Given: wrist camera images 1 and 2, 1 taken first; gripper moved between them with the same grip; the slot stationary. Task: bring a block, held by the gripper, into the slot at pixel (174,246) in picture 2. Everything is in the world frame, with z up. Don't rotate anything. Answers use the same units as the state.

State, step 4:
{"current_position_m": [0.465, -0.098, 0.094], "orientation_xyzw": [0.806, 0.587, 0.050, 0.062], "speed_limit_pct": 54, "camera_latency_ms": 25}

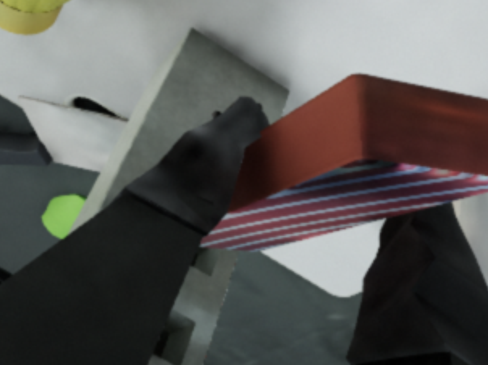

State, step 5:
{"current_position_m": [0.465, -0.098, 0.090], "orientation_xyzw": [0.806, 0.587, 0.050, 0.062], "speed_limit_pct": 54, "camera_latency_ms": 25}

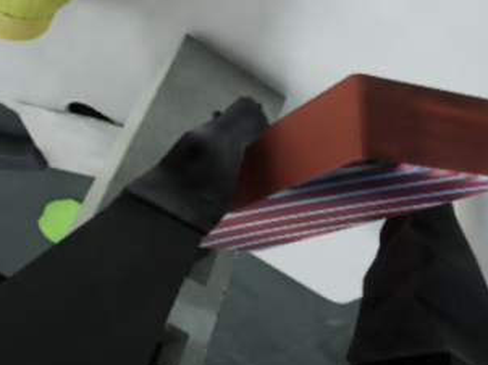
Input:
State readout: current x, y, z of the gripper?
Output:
[0.465, -0.098, 0.090]

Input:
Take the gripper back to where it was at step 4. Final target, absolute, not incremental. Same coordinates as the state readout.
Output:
[0.465, -0.098, 0.094]
